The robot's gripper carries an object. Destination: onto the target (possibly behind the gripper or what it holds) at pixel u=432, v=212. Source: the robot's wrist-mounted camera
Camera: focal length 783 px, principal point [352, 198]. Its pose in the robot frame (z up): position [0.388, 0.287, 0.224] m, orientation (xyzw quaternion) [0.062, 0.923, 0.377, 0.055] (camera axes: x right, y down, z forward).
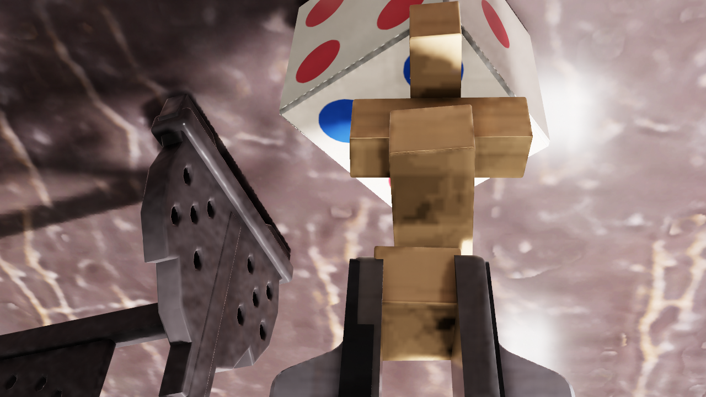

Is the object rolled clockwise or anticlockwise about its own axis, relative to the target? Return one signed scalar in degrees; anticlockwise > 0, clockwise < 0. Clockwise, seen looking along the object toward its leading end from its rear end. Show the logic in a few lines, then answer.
Across its leading end, its midline runs from [377, 276] to [460, 274]
Matched to the target, that would run from [377, 276] to [460, 274]
So it's rolled about 0°
Answer: 0
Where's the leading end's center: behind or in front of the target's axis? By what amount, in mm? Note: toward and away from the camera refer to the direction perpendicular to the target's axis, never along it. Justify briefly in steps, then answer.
Leading end at [418, 275], target at [432, 212]
Gap along the axis ≈ 13.6 mm
Pushed straight on, it lands at [418, 228]
Its miss has a component of 16.6 px away from the viewer
Scale that way ≈ 3.11 px/mm
Offset = 16.6 / 3.11 = 5.3 mm
Answer: Behind, 5.3 mm
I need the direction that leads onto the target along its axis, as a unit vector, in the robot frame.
[0.00, 0.00, -1.00]
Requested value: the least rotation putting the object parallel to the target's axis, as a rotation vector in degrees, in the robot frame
[0, 0, 0]
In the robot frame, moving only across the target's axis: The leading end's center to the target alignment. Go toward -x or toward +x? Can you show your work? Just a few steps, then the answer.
Move to the right ≈ 3.2 mm, along [-1.00, 0.08, 0.00]
Move away from the viewer ≈ -5.3 mm, along [0.08, 1.00, 0.00]
x: 3.2 × -1.0 + -5.3 × 0.08 = -3.6 mm
Answer: -x
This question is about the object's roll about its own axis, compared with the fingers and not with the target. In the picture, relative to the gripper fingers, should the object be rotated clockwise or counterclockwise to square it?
It should be rotated clockwise.
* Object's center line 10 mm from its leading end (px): [419, 313]
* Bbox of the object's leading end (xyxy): [374, 243, 460, 305]
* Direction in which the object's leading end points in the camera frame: [0.04, -0.71, 0.71]
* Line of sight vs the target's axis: 46°
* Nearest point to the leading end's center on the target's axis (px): [433, 258]
